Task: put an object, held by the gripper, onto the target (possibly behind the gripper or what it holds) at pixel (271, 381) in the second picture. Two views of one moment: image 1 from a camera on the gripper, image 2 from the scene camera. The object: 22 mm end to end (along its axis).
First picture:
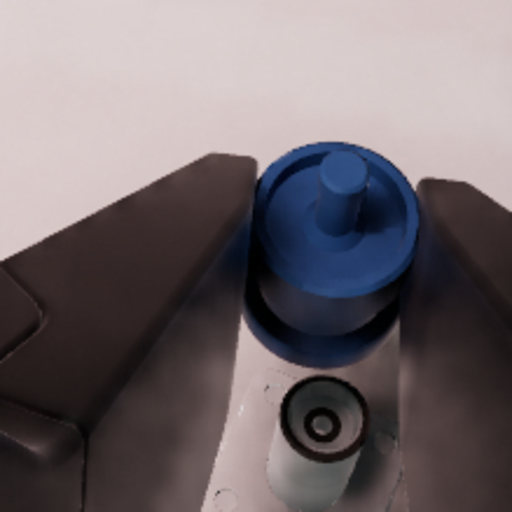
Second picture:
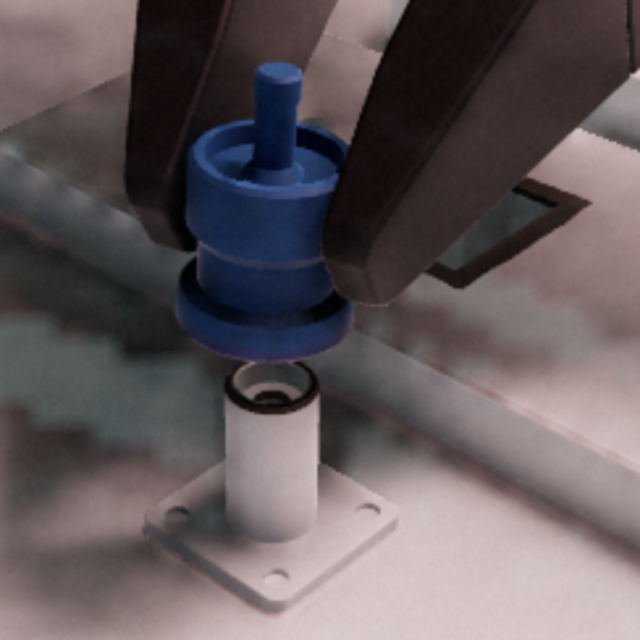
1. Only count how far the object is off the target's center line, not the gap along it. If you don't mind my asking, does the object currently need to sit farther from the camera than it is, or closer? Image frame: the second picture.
farther
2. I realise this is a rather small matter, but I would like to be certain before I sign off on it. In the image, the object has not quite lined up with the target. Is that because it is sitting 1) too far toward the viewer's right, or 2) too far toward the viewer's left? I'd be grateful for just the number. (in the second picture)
2
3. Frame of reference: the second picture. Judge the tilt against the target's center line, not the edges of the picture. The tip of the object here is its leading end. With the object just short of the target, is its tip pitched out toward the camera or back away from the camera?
Out toward the camera
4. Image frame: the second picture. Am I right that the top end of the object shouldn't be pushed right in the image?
Yes
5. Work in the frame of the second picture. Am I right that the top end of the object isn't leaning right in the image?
No
